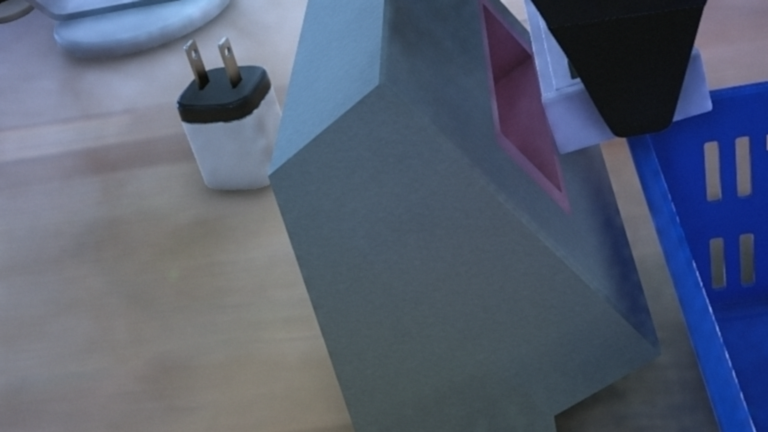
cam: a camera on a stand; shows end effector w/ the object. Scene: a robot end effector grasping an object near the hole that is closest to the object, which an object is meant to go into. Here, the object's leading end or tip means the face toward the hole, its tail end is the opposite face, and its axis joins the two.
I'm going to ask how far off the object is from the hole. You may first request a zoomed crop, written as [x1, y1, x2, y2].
[310, 0, 660, 350]
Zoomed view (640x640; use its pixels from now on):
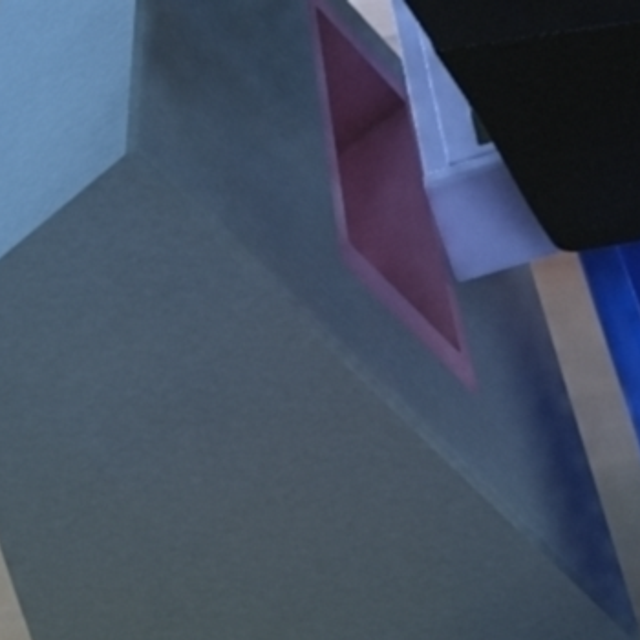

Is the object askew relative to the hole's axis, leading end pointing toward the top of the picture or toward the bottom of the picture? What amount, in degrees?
up, 20°

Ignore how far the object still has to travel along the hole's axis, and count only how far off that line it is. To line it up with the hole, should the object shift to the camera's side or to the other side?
the camera's side

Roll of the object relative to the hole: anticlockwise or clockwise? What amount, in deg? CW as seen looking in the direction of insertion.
anticlockwise, 2°

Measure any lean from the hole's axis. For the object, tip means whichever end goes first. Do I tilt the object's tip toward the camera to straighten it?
No.

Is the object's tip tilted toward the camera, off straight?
Yes.

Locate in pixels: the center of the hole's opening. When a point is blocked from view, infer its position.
(380, 162)

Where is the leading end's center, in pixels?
(416, 115)

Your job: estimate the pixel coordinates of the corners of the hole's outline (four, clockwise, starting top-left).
(314, 3), (405, 101), (461, 355), (348, 242)

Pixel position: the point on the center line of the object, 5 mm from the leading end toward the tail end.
(454, 103)

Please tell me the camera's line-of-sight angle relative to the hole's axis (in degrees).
76°

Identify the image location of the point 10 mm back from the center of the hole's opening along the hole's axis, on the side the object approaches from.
(445, 112)

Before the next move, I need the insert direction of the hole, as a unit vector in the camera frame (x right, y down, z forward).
[-0.73, 0.54, 0.42]

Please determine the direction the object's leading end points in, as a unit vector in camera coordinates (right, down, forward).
[-0.93, 0.27, 0.25]

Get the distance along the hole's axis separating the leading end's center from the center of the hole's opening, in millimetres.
4.0 mm

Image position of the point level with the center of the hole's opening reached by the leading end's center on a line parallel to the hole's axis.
(392, 133)

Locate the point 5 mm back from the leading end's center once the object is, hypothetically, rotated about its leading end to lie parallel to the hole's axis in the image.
(447, 91)
